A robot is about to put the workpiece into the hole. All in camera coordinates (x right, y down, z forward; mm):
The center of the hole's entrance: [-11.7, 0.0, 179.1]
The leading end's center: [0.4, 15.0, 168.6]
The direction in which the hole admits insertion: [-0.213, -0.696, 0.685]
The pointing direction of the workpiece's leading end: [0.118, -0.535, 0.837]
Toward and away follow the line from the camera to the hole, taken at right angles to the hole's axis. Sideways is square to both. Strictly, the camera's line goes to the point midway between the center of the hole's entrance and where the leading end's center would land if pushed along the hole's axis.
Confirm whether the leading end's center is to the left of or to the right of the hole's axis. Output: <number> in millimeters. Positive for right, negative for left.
7.5
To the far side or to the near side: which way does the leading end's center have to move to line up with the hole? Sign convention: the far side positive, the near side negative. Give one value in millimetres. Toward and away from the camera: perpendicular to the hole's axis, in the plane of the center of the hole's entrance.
-4.2
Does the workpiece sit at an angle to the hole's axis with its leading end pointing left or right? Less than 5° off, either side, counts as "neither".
Right
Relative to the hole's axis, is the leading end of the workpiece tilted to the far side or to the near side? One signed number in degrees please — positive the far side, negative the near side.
16
